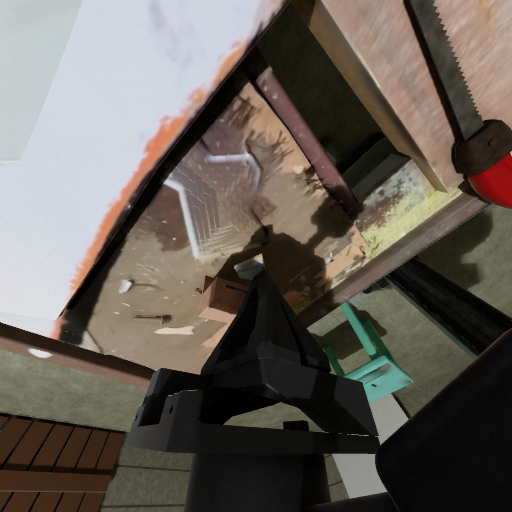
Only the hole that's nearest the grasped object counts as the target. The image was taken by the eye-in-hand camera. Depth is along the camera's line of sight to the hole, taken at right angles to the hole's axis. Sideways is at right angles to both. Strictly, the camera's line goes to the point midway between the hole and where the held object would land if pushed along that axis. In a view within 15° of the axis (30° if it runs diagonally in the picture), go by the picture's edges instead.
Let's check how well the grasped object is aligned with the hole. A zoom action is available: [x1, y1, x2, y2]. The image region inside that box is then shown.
[190, 220, 290, 320]
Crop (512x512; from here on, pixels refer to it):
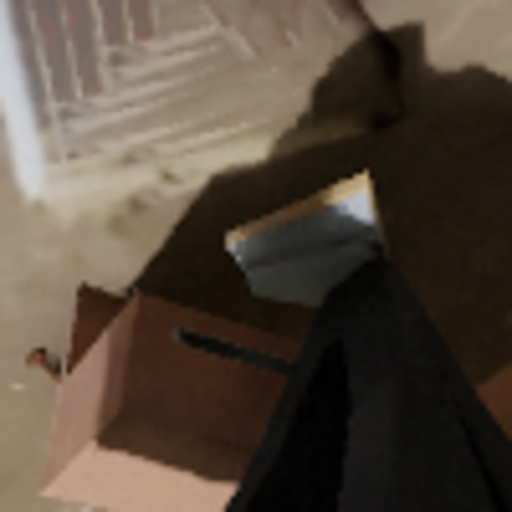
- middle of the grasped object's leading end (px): (272, 298)
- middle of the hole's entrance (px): (243, 355)
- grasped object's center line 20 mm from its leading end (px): (311, 246)
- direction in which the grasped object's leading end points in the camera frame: [-0.35, 0.50, 0.79]
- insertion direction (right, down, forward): [-0.51, 0.53, 0.67]
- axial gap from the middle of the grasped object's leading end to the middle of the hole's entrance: 18.5 mm
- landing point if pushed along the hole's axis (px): (225, 344)

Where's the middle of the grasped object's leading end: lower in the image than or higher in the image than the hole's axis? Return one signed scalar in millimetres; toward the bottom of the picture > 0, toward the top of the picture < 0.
-3.7

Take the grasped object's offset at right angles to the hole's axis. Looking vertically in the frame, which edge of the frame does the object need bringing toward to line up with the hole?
The bottom edge

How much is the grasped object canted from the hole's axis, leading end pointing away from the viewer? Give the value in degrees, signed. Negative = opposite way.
11

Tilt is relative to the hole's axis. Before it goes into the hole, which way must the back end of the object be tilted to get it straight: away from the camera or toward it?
The back end must be tilted 11° away from the camera.

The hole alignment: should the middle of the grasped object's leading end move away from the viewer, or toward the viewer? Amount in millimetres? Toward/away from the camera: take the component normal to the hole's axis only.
away, 1.2 mm
